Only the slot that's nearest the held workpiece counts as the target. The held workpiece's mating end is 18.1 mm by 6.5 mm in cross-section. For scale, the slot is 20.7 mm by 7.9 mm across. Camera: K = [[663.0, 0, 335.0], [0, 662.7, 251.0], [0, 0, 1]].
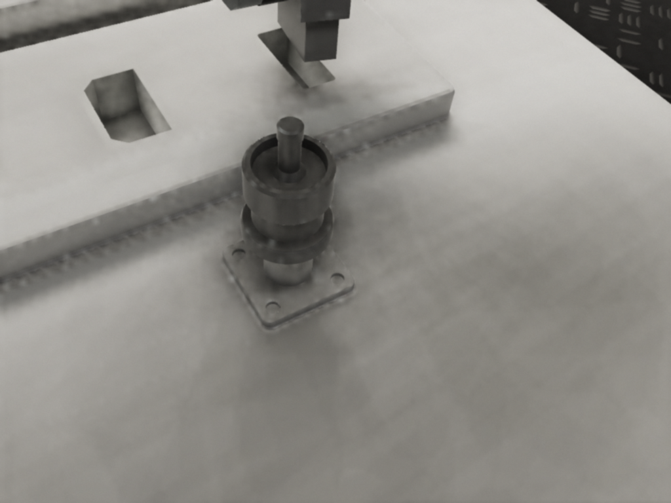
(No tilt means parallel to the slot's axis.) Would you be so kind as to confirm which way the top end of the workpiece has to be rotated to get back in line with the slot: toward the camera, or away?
Toward

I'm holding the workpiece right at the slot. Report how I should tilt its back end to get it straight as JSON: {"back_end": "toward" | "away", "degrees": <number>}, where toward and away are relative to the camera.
{"back_end": "toward", "degrees": 9}

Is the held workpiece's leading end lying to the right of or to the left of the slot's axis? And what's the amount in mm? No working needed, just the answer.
Right, 1.9 mm

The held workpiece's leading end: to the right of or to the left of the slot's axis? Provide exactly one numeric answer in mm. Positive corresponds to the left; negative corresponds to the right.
-1.9

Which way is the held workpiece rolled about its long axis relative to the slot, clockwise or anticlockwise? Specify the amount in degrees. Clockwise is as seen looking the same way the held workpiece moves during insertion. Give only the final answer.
Clockwise, 12°

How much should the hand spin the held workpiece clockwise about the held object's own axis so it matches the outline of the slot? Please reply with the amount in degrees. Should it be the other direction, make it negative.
-12

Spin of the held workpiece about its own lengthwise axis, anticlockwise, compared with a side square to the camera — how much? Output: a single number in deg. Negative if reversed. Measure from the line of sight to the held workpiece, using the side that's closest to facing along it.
19

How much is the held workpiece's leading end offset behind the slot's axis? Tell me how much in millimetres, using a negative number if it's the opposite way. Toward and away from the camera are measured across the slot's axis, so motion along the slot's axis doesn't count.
-4.0

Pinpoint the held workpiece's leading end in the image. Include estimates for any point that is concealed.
(305, 39)

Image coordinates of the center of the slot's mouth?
(295, 56)

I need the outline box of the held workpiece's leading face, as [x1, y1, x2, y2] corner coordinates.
[277, 19, 336, 62]

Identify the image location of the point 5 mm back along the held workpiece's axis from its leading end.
(306, 15)

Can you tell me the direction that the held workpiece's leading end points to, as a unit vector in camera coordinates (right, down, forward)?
[-0.07, 0.73, 0.68]

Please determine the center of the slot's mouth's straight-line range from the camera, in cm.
14.7 cm

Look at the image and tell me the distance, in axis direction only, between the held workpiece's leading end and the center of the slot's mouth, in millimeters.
6.9 mm

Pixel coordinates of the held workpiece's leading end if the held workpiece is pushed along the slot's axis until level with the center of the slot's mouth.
(304, 68)

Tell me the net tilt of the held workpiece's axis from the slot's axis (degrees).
9°
